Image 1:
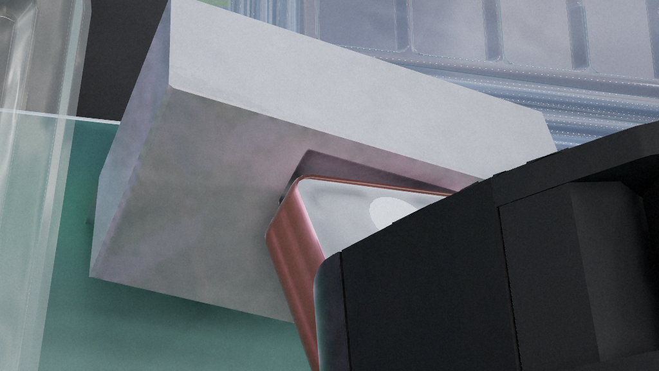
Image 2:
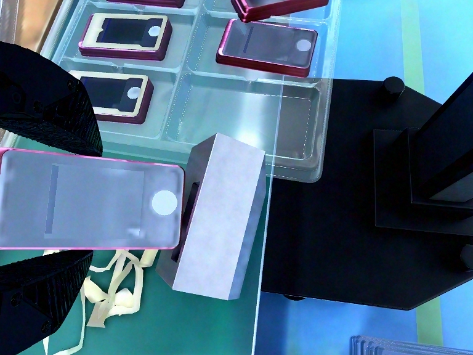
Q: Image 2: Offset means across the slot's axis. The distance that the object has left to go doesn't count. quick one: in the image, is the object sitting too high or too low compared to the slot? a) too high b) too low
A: a
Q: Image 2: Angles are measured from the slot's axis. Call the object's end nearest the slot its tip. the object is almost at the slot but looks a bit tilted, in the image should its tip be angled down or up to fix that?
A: its tip should be angled down.
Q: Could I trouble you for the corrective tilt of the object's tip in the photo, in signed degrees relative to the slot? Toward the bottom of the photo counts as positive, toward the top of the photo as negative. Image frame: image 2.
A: +13.0°
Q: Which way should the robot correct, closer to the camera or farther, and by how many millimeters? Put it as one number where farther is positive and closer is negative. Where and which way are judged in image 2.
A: +1.6 mm
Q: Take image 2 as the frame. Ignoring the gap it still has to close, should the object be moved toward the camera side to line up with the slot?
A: No
